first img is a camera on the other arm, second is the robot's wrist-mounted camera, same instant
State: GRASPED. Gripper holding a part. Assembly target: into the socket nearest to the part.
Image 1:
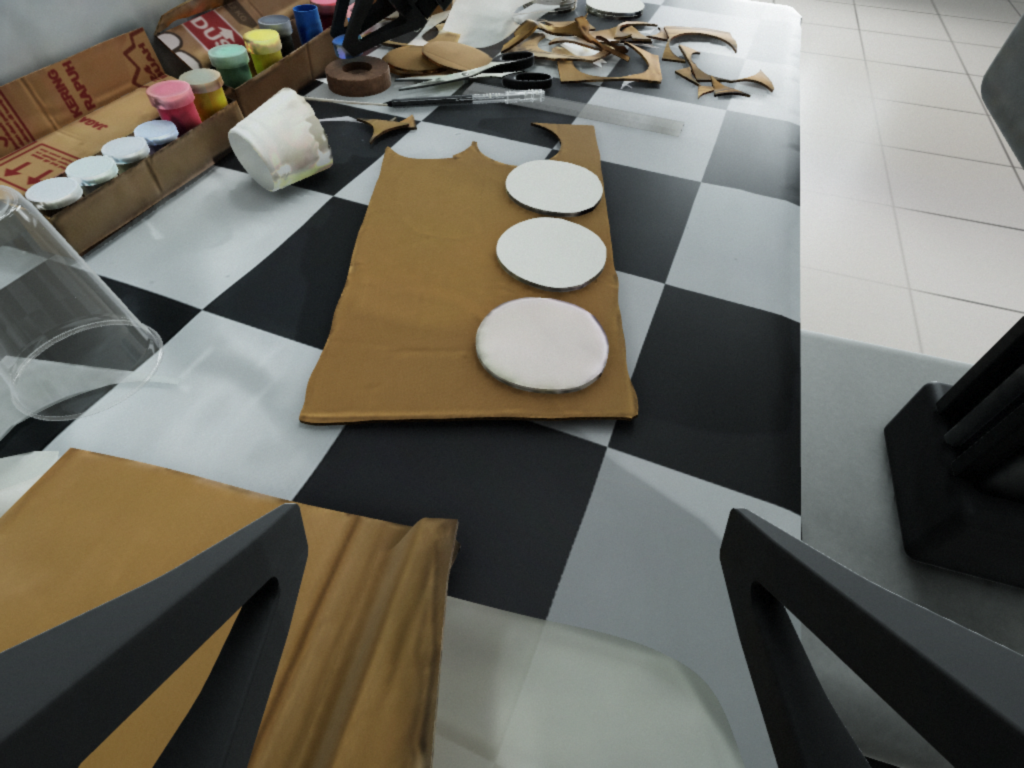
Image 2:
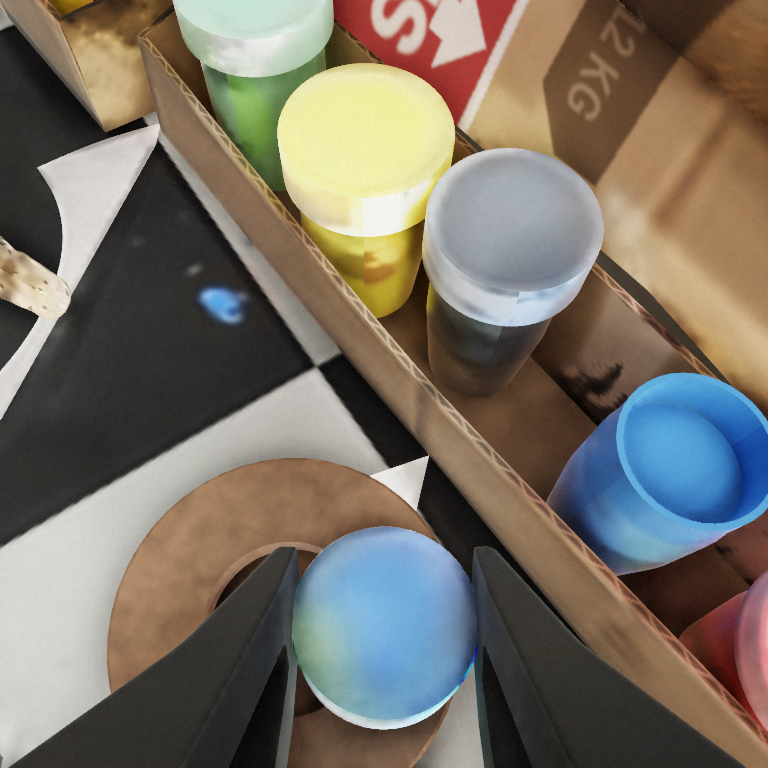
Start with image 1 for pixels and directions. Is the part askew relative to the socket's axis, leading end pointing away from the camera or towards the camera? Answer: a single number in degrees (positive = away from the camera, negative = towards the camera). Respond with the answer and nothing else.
2
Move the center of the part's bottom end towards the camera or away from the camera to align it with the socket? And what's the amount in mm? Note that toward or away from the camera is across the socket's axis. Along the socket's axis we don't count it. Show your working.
Leading end at x=350, y=52, socket at x=357, y=67
Gap along the axis ≈ 8.1 mm
Pushed straight in, it lands at x=352, y=61
Its miss has a component of 6.6 px away from the camera
Scale that way ≈ 0.4 px/mm
Offset = 6.6 / 0.4 = 16.5 mm
So: 16.5 mm towards
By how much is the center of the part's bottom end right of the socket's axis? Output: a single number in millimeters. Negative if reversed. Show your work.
Leading end at x=350, y=52, socket at x=357, y=67
Gap along the axis ≈ 8.1 mm
Pushed straight in, it lands at x=352, y=61
Its miss has a component of 3.9 px left
Scale that way ≈ 1.03 px/mm
Offset = 3.9 / 1.03 = 3.8 mm
So: -3.8
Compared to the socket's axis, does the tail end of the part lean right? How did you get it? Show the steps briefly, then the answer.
Leading end at x=350, y=52
10 mm back along its center line: x=347, y=41
If it were straight, that would be at x=348, y=41
The difference has a component of 1.0 px left
At about 1.05 px/mm, that's 1.0 / 1.05 = 1.0 mm
Its tail end leans asin(1.0 / 10) = 6° that way, so its leading end points right
So: no
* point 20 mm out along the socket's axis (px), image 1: x=352, y=44
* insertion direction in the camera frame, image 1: [-0.02, 0.64, 0.77]
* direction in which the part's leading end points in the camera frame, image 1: [0.07, 0.60, 0.80]
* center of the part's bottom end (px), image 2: x=383, y=633
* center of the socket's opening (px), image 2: x=286, y=625
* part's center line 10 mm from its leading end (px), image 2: x=385, y=619
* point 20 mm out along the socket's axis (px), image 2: x=273, y=611
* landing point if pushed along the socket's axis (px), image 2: x=382, y=637
